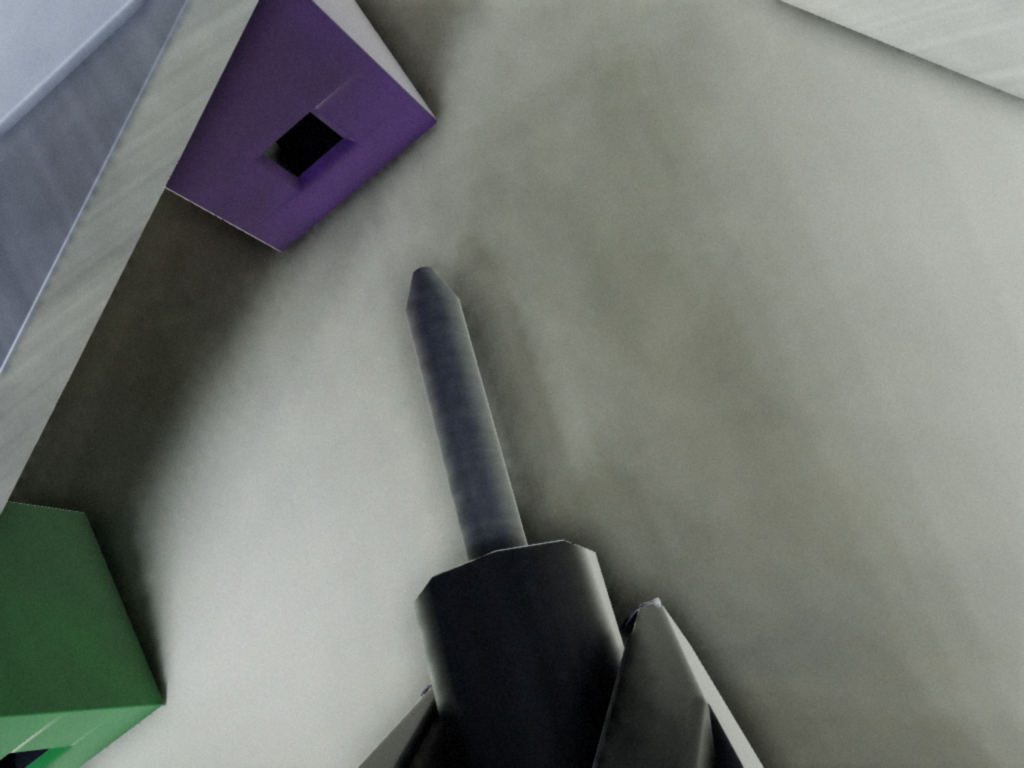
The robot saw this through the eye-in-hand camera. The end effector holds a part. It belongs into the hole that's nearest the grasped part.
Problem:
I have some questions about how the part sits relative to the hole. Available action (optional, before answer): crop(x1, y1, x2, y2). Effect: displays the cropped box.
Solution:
crop(220, 70, 820, 670)
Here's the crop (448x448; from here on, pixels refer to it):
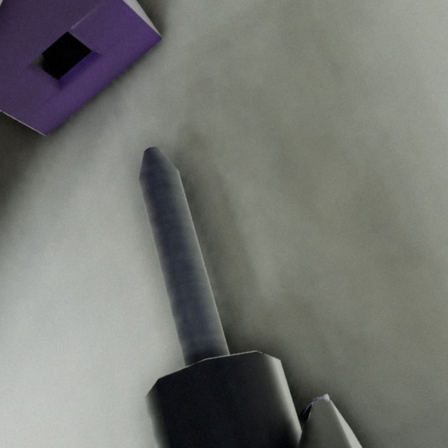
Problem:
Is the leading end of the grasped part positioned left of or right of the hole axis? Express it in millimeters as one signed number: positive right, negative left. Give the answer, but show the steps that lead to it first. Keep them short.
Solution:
Leading end at (151, 149), hole at (64, 59)
Gap along the axis ≈ 17.9 mm
Pushed straight in, it lands at (88, 48)
Its miss has a component of 26.8 px right
Scale that way ≈ 7.66 px/mm
Offset = 26.8 / 7.66 = 3.5 mm
=> 3.5
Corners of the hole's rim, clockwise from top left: (32, 65), (67, 33), (94, 53), (60, 83)
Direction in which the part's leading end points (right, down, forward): [-0.26, -0.88, 0.41]
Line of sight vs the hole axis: 51°
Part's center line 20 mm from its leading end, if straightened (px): (232, 280)
